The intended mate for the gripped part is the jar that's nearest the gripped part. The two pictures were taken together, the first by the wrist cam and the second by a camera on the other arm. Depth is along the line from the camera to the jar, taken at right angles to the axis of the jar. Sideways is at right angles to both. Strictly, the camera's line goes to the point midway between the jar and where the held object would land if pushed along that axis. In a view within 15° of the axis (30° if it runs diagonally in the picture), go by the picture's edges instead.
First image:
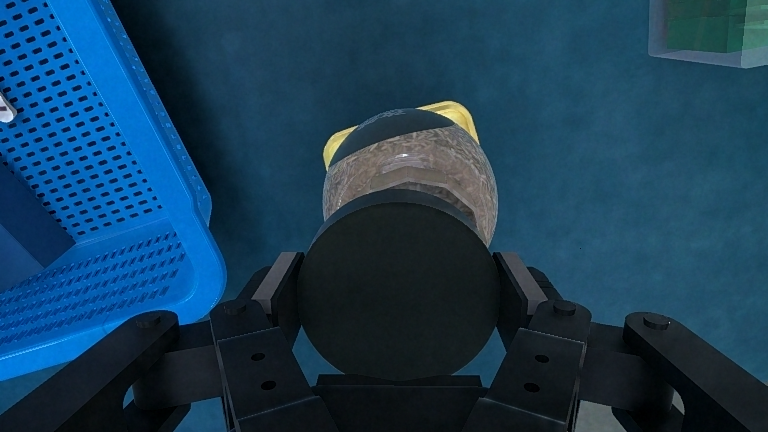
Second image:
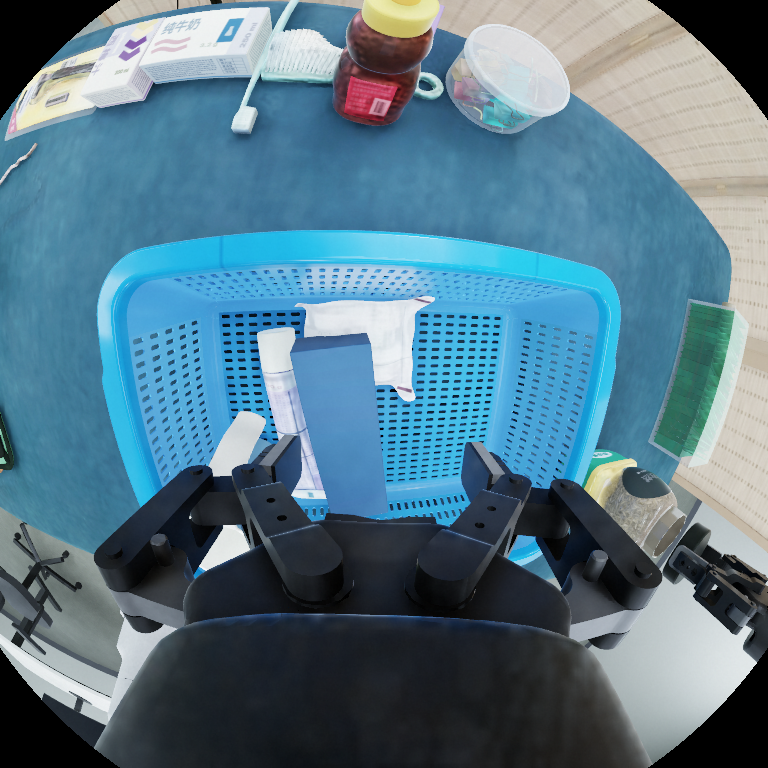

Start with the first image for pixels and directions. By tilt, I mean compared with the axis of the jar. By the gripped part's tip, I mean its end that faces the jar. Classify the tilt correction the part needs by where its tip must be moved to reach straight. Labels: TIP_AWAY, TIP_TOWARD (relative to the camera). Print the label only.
TIP_TOWARD
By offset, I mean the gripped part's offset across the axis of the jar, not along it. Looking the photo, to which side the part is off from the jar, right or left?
Left
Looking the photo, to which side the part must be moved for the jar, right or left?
Right
